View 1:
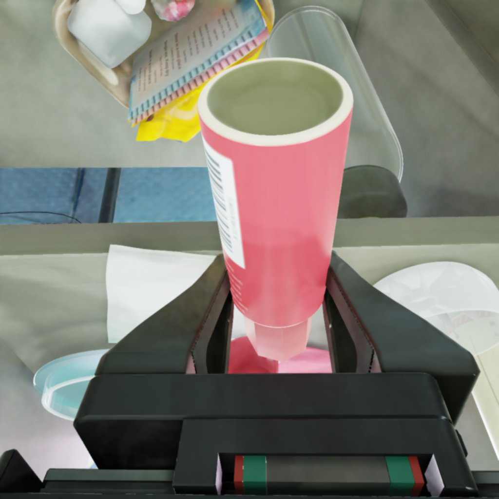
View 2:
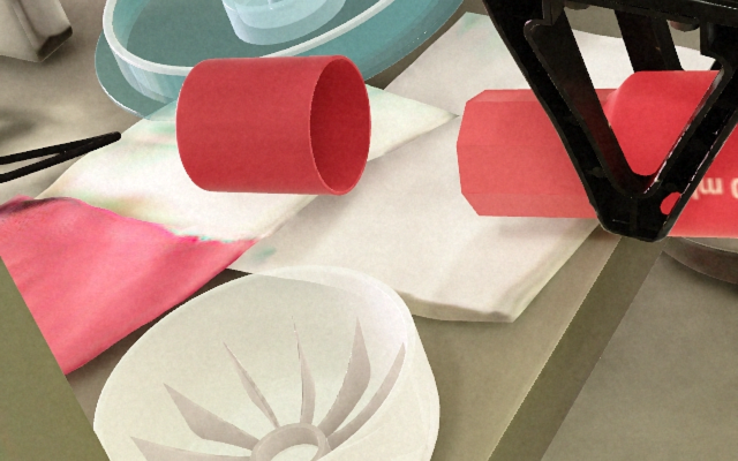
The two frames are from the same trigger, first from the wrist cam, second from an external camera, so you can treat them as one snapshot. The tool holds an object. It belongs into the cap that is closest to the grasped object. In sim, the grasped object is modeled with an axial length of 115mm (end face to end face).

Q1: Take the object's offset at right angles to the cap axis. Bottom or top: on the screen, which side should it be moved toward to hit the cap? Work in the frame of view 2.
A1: top

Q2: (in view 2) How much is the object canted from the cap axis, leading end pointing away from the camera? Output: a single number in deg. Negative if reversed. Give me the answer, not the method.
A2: 0.8

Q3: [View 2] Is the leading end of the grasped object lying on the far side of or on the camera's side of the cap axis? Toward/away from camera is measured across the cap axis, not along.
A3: camera's side
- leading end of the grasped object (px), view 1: (278, 331)
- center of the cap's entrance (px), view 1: (246, 364)
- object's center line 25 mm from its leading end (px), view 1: (278, 302)
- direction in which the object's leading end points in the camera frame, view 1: [0.06, 0.62, 0.78]
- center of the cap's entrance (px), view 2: (340, 125)
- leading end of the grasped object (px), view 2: (481, 152)
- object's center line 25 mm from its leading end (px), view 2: (586, 153)
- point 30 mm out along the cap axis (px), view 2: (455, 125)
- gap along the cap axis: 44.1 mm
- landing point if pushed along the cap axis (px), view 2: (307, 151)
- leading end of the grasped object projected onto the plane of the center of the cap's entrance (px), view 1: (280, 371)

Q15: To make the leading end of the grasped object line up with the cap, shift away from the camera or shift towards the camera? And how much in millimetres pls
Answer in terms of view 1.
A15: 6.1 mm away
